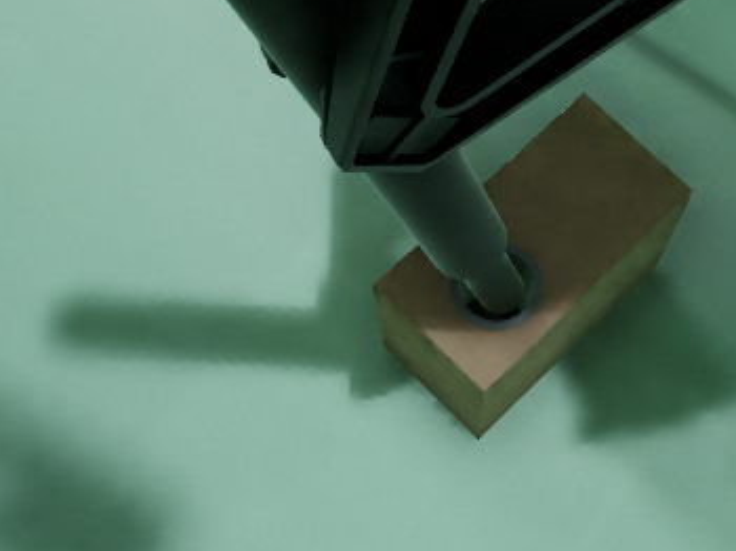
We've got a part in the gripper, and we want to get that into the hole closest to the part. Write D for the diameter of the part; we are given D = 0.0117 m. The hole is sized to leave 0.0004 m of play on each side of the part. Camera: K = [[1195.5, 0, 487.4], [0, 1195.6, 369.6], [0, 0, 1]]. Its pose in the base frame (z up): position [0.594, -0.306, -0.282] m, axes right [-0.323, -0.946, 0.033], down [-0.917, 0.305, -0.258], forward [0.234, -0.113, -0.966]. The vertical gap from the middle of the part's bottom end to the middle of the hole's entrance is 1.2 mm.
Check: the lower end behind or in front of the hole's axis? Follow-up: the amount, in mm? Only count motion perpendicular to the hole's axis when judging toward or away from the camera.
In front, 2 mm
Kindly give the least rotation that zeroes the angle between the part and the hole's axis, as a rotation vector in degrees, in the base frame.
[14, -5, 0]
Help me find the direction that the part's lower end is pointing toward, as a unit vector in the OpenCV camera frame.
[0.22, 0.25, 0.94]
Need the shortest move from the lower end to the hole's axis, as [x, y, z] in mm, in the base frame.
[1.9, 0.3, 0.0]
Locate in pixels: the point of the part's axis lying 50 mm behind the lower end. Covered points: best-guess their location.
(416, 166)
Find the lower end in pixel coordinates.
(502, 292)
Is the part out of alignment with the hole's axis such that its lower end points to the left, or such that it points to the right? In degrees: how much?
Right, 15°
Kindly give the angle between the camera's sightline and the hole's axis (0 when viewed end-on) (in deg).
19°
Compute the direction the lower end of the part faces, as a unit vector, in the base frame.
[-0.09, -0.24, -0.97]
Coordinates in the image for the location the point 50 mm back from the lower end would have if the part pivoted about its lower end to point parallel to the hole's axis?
(520, 163)
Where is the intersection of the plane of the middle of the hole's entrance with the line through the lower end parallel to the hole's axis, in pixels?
(501, 294)
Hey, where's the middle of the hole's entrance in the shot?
(496, 284)
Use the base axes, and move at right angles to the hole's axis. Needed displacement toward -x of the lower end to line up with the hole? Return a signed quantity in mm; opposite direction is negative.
-2
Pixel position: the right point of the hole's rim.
(534, 289)
